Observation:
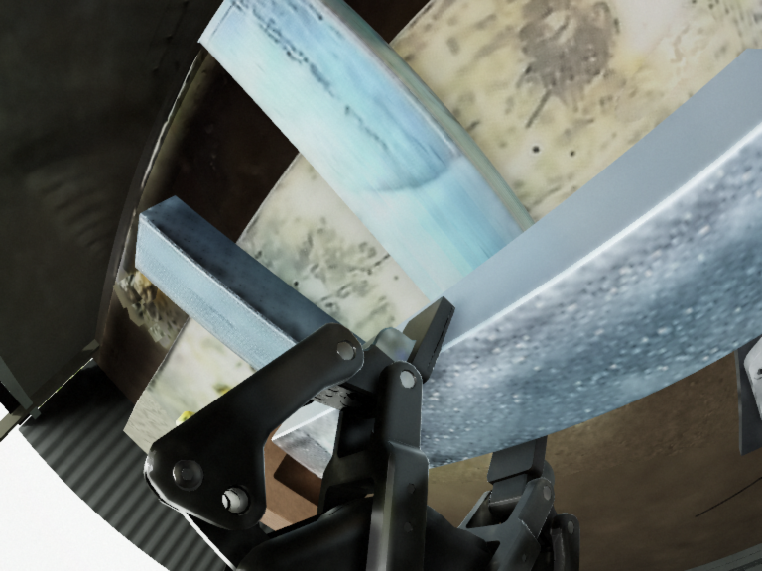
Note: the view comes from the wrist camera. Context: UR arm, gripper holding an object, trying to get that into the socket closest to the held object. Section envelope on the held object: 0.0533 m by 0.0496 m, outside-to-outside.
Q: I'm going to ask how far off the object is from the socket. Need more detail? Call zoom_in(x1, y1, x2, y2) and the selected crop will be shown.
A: zoom_in(160, 111, 620, 571)
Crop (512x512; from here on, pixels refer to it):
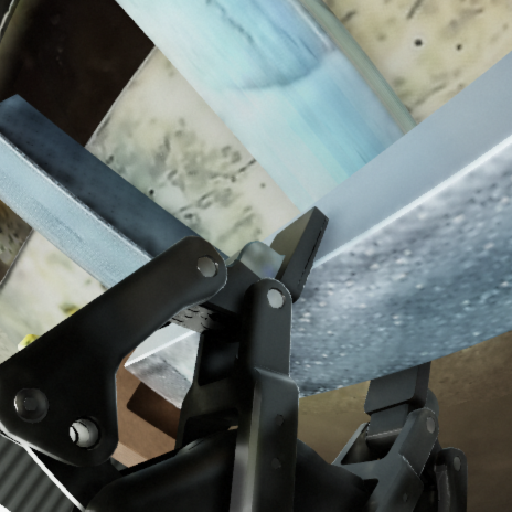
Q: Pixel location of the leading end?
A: (178, 362)
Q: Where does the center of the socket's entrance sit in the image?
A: (177, 400)
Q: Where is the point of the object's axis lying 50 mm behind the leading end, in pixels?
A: (221, 345)
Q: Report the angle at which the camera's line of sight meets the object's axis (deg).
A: 28.2°
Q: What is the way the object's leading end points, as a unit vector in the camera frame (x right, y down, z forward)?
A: [-0.56, 0.50, 0.66]
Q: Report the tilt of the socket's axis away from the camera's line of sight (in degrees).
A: 27.5°
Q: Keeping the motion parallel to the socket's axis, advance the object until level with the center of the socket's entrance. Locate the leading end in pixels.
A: (163, 374)
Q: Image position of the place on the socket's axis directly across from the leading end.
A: (194, 390)
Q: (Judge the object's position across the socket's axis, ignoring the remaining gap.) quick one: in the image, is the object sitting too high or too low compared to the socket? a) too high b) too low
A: a
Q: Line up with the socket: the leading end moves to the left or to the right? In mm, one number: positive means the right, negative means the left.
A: 11.7
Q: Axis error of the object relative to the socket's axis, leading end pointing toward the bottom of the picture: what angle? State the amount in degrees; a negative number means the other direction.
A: -6.9
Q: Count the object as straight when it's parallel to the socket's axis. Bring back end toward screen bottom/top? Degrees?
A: Toward screen top, 6.9°
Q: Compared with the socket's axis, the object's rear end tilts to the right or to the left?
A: Right
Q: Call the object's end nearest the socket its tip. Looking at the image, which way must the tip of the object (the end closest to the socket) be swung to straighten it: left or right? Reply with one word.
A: right
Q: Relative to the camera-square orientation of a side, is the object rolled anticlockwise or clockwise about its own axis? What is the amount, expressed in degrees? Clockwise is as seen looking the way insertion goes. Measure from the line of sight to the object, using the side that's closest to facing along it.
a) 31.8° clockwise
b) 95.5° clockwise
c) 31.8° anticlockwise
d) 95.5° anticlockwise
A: c
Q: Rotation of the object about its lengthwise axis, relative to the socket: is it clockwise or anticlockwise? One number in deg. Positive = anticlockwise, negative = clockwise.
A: -1.1
